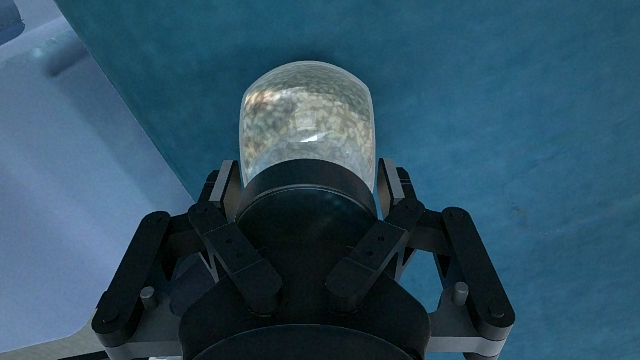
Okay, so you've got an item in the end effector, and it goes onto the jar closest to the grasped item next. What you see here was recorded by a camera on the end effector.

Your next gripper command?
Shift the item 0.0025 m to the near side. Then push it straight on.
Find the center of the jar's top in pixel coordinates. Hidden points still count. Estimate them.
(309, 208)
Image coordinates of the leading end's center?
(307, 215)
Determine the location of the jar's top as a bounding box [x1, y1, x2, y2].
[246, 155, 372, 251]
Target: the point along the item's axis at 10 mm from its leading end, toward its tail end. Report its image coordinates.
(307, 229)
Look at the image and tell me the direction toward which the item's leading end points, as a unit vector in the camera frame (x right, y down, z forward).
[-0.01, -0.59, 0.81]
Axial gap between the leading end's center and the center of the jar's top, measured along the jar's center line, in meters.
0.0024 m
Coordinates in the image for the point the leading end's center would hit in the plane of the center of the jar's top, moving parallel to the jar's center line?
(307, 211)
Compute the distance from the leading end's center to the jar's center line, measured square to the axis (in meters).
0.0027
